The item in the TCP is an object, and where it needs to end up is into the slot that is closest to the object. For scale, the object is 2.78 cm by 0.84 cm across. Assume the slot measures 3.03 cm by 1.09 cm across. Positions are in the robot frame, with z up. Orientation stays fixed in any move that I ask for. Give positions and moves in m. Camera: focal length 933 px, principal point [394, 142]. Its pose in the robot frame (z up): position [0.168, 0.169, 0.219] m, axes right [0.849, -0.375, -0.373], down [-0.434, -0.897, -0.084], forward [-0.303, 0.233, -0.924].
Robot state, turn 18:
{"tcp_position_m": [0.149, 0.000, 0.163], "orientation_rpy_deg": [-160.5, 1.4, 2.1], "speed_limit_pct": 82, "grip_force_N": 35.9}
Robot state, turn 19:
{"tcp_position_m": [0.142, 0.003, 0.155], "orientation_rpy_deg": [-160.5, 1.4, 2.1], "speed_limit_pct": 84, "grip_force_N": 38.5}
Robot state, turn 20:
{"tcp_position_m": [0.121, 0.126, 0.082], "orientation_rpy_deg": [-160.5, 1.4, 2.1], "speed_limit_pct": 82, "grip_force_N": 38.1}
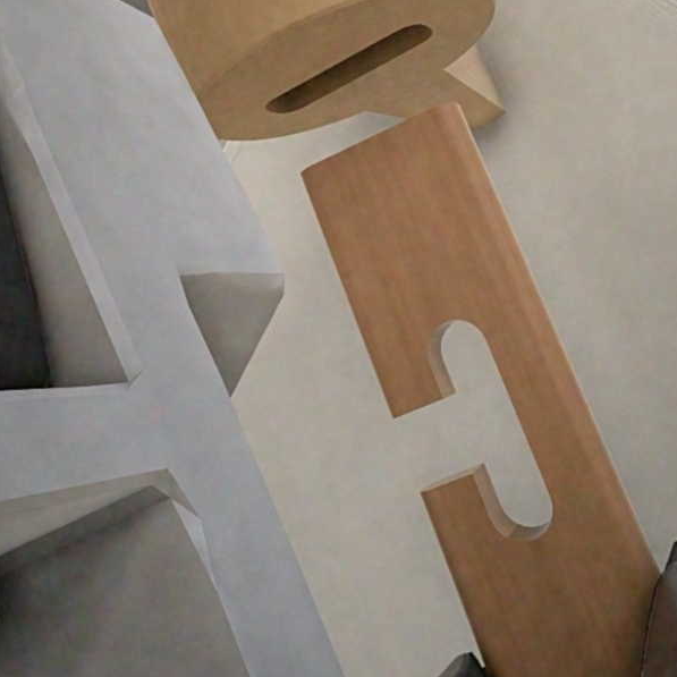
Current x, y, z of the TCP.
[0.121, 0.126, 0.082]

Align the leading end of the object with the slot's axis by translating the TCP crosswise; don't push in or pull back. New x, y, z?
[0.121, 0.126, 0.083]

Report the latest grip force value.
38.1 N
